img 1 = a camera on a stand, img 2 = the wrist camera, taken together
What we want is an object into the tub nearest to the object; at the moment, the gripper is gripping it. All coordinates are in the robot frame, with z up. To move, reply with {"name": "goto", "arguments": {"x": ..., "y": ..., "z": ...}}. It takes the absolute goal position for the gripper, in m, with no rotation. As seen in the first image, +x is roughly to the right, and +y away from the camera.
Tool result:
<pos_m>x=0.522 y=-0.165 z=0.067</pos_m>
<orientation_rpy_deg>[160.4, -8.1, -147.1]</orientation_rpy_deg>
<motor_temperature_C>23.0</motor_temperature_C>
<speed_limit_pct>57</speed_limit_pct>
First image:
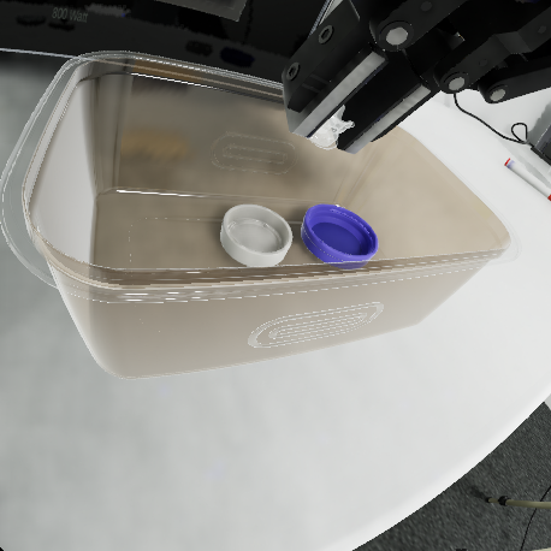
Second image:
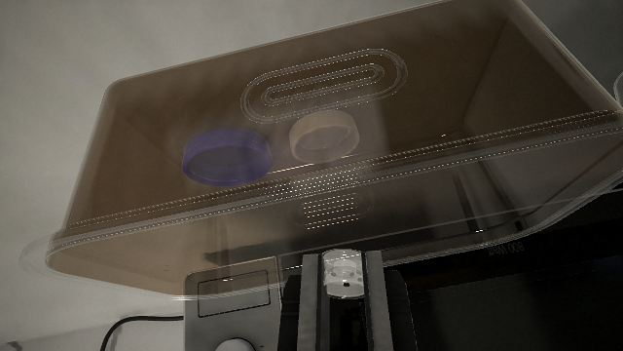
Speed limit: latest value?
57%

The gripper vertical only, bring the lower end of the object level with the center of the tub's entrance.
{"name": "goto", "arguments": {"x": 0.522, "y": -0.165, "z": 0.064}}

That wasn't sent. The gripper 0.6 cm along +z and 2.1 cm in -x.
{"name": "goto", "arguments": {"x": 0.501, "y": -0.165, "z": 0.073}}
